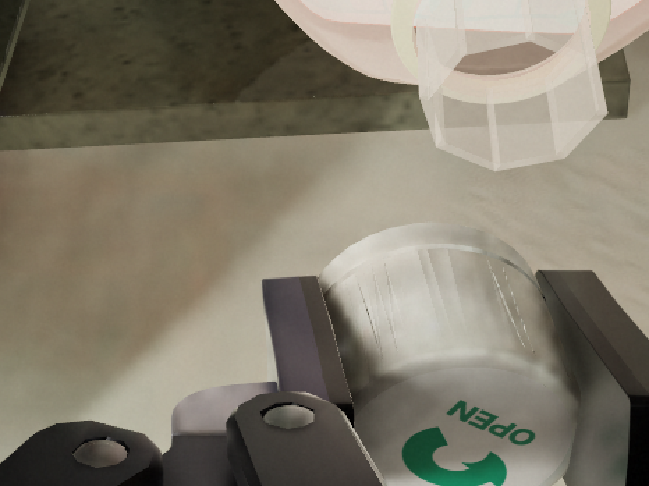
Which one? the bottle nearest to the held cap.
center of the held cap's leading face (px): (418, 312)
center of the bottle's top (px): (513, 105)
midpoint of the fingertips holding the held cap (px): (421, 343)
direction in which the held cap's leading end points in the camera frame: [0.02, -0.58, 0.81]
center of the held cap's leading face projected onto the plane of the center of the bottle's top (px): (413, 177)
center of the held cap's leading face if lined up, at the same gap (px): (530, 242)
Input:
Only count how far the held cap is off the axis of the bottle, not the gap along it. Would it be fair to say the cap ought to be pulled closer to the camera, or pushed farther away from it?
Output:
pulled
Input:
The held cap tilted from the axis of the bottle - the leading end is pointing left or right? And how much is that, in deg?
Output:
left, 8 degrees
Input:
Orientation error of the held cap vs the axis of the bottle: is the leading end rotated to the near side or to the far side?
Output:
far side
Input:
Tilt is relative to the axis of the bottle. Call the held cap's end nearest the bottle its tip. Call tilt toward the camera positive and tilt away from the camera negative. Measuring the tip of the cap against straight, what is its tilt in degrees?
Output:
-6°
